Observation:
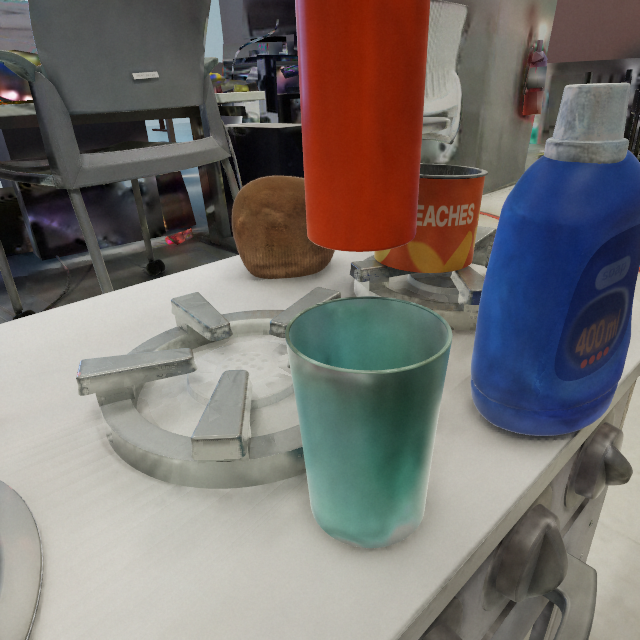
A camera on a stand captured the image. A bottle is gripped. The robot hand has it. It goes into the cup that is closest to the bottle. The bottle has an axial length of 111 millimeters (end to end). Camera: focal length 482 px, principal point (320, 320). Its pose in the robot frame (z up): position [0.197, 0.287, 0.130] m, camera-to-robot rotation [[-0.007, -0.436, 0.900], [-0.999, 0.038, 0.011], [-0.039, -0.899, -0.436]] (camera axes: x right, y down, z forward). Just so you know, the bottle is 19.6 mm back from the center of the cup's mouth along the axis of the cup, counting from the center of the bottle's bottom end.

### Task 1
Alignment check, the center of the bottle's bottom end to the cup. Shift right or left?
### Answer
right
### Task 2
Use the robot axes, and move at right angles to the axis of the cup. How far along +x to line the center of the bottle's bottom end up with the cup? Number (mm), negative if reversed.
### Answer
-26.4
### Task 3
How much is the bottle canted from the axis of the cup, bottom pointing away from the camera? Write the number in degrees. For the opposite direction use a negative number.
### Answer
1
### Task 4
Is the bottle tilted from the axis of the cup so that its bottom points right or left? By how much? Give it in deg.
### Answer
0 degrees
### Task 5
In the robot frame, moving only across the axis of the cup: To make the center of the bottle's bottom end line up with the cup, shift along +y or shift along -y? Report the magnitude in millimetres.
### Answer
0.5 mm +y
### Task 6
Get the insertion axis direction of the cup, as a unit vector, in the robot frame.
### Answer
[0.00, 0.00, -1.00]
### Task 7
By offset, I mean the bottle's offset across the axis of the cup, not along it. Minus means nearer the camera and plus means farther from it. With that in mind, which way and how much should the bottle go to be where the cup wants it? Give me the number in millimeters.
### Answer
-26.4 mm
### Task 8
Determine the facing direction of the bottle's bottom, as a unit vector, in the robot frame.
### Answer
[0.02, 0.00, -1.00]
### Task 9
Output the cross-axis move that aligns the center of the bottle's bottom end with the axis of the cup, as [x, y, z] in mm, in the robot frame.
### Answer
[-26.4, 0.5, 0.0]
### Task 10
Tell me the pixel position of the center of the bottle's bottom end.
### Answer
(361, 235)
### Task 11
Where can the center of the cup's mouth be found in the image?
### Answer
(367, 328)
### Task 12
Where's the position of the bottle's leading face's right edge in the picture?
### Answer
(415, 234)
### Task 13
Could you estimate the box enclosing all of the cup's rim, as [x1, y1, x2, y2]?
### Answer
[288, 297, 448, 370]
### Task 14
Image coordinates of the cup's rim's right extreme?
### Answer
(447, 328)
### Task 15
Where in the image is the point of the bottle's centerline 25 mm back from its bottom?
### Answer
(361, 152)
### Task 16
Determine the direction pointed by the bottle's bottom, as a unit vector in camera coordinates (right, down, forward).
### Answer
[0.03, 0.89, 0.45]
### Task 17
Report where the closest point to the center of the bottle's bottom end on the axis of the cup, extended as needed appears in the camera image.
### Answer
(367, 262)
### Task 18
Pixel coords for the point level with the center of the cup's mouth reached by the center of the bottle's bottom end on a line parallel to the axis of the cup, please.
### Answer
(361, 292)
